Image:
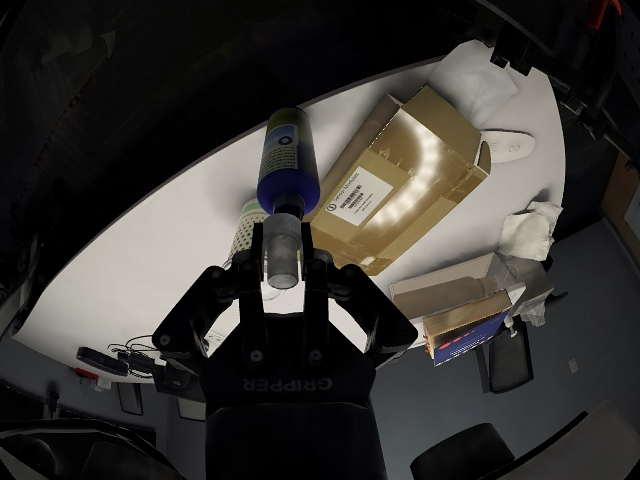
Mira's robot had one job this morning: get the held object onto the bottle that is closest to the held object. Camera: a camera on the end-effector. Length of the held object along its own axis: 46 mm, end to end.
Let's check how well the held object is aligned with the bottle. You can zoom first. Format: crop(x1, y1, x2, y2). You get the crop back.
crop(220, 180, 350, 310)
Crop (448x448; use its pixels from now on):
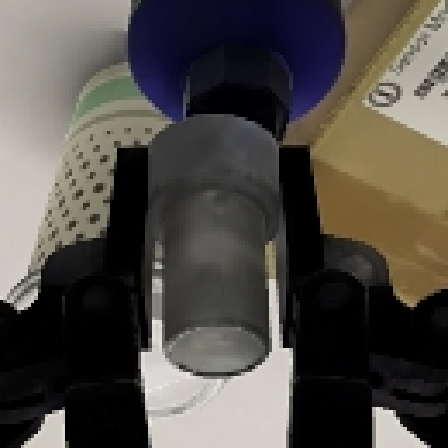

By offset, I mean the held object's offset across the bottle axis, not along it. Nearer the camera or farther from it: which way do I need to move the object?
Nearer the camera.

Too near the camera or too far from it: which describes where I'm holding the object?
Too far from it.
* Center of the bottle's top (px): (236, 121)
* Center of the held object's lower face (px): (213, 162)
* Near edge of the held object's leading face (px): (212, 111)
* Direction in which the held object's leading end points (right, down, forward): [-0.10, -0.76, 0.64]
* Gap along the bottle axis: 9.5 mm
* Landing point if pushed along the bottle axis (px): (213, 130)
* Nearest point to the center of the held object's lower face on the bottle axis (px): (237, 153)
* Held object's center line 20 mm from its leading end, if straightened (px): (213, 238)
